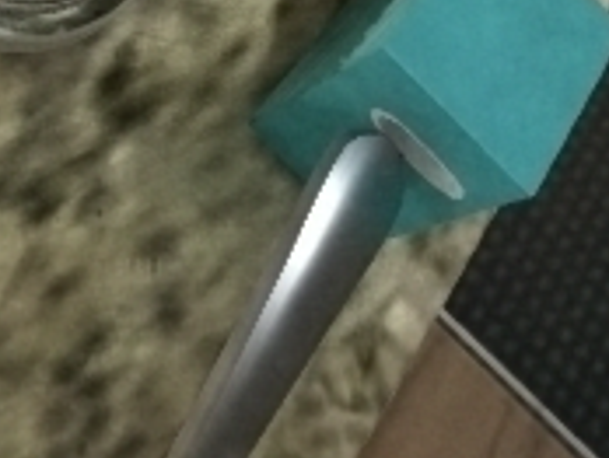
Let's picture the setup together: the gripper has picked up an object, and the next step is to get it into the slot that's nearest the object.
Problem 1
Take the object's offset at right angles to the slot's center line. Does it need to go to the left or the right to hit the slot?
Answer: right
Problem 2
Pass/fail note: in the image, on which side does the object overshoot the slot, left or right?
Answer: Left
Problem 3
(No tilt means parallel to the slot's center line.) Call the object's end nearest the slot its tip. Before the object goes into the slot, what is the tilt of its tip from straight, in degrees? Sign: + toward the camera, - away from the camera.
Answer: -13°
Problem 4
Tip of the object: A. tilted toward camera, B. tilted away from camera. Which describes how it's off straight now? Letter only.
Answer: B
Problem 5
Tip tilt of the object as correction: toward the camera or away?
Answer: As correction, the tip should be tilted 13° toward the camera.
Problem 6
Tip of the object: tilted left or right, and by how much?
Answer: Left by 4°
